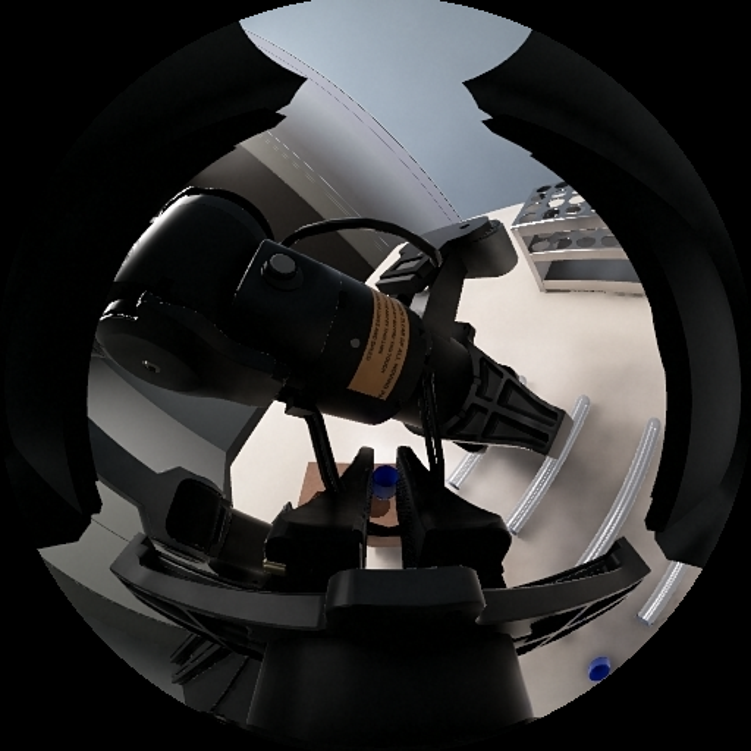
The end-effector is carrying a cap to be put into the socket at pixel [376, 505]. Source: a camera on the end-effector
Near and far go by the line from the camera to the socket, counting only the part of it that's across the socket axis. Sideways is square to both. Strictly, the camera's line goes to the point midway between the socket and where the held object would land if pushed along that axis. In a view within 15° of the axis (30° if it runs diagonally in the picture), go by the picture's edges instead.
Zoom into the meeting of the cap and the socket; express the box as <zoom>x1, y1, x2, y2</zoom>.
<zoom>320, 430, 470, 580</zoom>
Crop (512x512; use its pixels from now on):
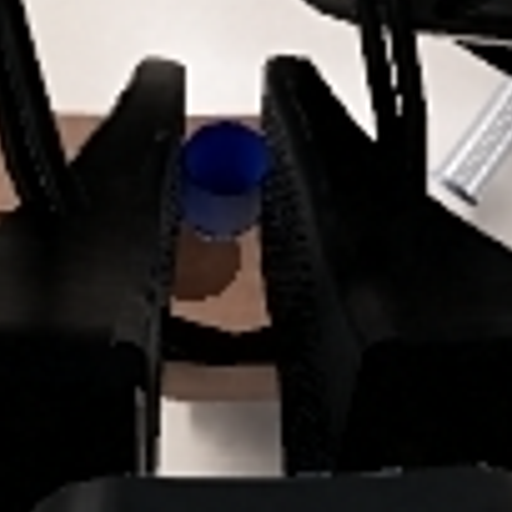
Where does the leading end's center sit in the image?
(220, 211)
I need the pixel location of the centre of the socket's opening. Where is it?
(194, 257)
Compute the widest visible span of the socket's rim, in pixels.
92
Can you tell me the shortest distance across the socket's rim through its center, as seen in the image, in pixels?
84
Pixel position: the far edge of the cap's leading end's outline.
(202, 183)
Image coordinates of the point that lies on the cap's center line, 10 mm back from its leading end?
(224, 179)
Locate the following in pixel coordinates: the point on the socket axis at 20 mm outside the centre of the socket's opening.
(170, 224)
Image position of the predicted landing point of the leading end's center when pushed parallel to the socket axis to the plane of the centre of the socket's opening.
(261, 282)
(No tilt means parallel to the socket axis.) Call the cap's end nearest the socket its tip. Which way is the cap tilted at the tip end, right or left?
Left
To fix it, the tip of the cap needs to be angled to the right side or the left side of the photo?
It needs to be angled to the right side.
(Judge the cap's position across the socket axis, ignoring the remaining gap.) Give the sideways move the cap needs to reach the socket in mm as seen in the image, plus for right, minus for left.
-7.8 mm
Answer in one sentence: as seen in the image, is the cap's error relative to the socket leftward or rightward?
Its error is rightward.
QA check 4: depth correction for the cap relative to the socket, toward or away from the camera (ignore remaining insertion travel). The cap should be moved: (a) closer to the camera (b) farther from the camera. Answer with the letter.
b
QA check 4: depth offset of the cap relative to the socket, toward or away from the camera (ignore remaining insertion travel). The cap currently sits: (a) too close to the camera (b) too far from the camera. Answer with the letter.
a
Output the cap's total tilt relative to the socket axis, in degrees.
15
